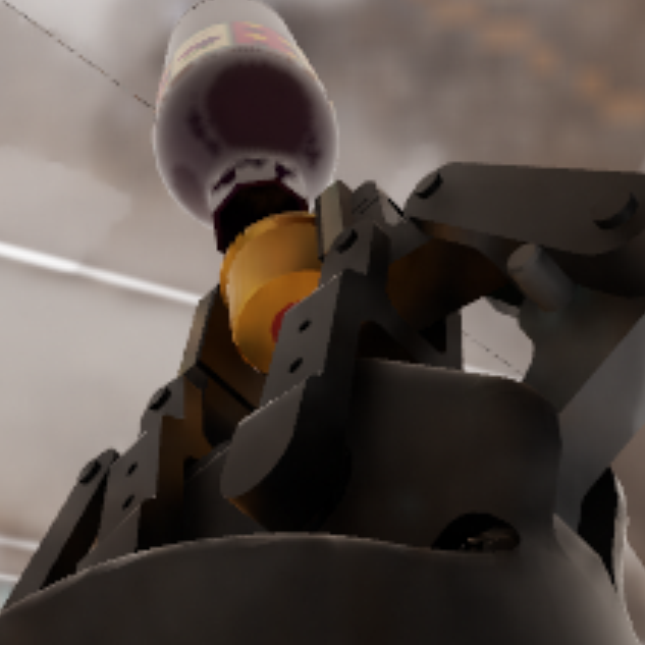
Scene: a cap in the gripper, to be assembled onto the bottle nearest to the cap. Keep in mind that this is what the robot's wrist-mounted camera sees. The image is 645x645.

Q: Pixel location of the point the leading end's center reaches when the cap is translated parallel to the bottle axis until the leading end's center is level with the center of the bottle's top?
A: (282, 231)
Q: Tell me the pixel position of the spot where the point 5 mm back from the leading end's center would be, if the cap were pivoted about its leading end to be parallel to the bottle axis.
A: (294, 285)
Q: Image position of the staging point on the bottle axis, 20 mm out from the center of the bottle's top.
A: (268, 258)
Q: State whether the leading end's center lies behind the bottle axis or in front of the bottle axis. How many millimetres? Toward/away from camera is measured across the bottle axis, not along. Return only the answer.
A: Behind, 2.6 mm
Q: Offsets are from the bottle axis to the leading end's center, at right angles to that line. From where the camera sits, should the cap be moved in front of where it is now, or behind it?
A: in front
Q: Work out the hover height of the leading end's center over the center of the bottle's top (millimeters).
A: 26.4 mm
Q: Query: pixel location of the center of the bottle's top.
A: (262, 225)
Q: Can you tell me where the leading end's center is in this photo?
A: (292, 275)
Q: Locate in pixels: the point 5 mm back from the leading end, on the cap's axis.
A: (295, 287)
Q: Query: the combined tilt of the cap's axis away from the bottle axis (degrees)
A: 7 degrees
